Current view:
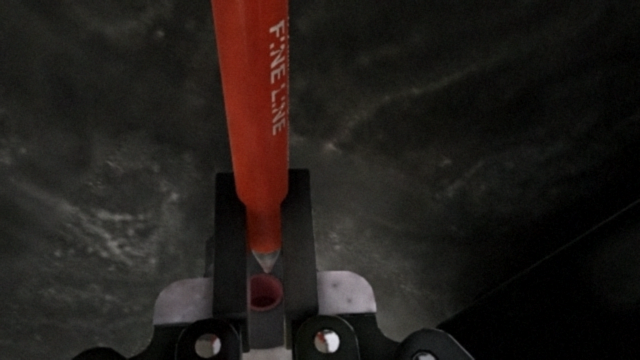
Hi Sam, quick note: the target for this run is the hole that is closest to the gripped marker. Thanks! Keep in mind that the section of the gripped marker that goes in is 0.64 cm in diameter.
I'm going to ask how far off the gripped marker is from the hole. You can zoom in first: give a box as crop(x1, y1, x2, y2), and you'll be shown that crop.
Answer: crop(190, 200, 350, 360)
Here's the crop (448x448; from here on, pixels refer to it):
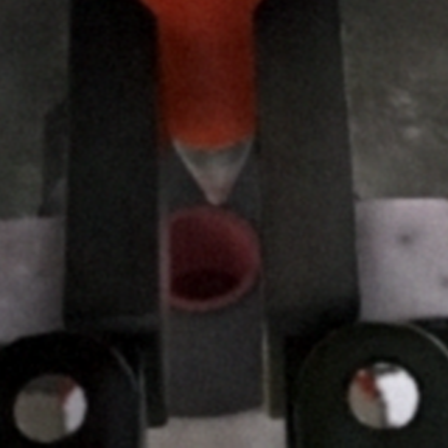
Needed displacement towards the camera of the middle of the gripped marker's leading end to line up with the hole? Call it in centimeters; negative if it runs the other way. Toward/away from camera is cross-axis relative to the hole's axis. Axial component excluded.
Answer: 0.0
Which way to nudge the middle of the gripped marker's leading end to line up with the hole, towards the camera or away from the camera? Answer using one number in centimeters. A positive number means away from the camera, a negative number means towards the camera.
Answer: 0.0
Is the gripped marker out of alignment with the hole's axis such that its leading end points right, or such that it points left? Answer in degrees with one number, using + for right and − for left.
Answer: +1
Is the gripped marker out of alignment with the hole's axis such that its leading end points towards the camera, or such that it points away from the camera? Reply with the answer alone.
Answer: Away
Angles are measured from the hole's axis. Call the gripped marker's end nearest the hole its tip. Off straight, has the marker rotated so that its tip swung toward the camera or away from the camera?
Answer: Away from the camera
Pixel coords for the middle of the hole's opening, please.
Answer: x=200, y=256
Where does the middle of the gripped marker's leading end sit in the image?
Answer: x=217, y=199
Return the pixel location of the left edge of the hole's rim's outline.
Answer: x=149, y=260
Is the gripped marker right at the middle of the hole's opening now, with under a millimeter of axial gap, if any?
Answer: No
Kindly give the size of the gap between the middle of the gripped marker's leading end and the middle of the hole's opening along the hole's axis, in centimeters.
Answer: 1.1 cm
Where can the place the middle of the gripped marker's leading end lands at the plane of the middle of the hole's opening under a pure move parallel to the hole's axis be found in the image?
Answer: x=220, y=254
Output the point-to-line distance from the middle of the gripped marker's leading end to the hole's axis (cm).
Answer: 0.2 cm
